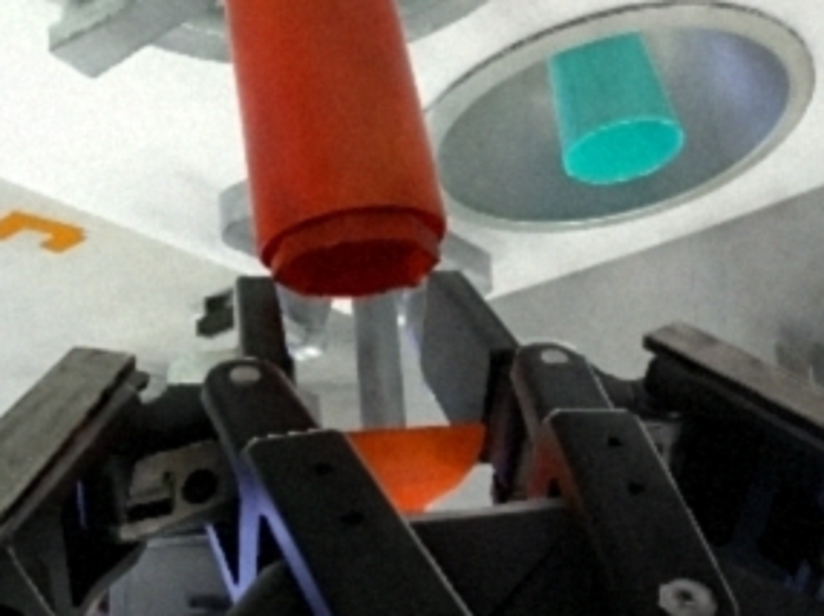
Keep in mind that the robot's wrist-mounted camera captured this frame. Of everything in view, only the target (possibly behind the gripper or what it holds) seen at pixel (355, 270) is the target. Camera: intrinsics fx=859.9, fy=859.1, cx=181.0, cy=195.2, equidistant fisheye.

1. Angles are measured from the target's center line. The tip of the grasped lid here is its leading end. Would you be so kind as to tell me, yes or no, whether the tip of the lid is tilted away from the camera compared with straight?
No
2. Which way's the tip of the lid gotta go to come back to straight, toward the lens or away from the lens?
Away
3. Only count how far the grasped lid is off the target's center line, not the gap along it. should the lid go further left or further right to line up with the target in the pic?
further left
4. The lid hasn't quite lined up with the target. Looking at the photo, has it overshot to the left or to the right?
It has overshot to the right.
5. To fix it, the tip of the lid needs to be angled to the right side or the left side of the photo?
It needs to be angled to the left side.
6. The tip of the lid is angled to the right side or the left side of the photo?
It is angled to the right side.
